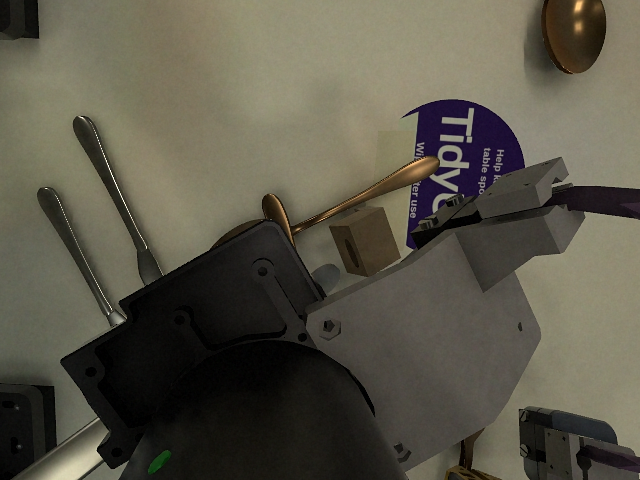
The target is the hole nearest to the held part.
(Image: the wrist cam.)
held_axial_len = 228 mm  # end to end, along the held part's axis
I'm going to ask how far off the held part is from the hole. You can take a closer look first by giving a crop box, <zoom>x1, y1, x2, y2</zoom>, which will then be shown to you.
<zoom>290, 210, 390, 310</zoom>
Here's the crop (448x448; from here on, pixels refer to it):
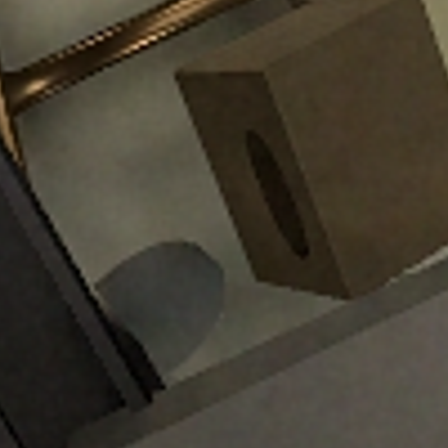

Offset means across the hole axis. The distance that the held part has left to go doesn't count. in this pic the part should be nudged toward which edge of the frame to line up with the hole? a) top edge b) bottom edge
a

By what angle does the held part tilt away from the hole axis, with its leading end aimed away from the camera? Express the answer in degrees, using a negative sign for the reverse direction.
+2.9

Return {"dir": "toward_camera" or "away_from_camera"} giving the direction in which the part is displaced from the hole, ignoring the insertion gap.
{"dir": "away_from_camera"}
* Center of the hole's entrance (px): [276, 194]
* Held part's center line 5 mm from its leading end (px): [188, 285]
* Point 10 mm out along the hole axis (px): [219, 226]
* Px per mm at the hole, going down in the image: 7.3
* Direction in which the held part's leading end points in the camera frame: [0.75, -0.49, 0.45]
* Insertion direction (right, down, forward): [0.82, -0.42, 0.40]
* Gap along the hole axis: 9 mm
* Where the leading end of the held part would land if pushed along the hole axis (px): [266, 236]
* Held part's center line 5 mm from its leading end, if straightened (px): [186, 282]
